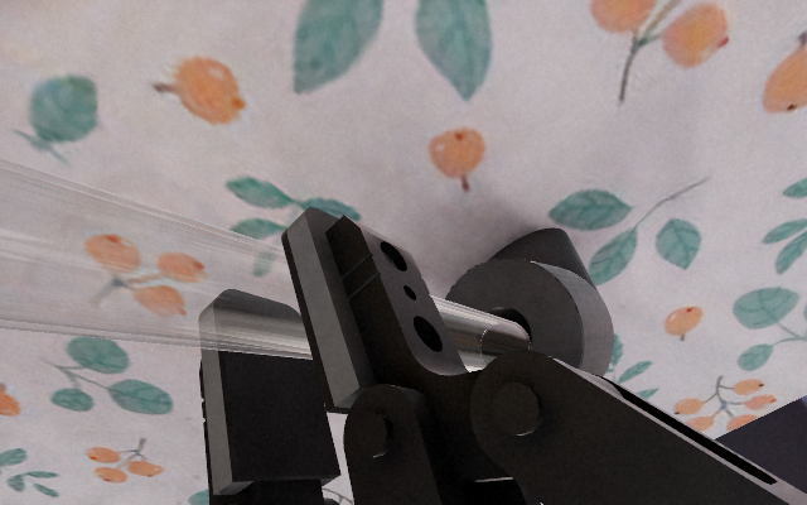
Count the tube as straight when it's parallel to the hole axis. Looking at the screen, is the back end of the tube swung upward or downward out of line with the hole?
upward
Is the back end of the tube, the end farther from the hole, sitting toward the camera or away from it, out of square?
Toward the camera
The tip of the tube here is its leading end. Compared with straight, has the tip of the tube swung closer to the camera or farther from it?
farther
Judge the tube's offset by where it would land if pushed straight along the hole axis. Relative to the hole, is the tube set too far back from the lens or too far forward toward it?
Too far forward toward the lens, 4.0 mm.
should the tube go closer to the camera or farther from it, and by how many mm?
farther from the camera, 4.0 mm
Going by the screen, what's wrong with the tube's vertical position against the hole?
It's low
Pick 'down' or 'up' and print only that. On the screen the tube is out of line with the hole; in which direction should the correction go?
up
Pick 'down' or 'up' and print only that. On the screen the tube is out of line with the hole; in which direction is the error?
down
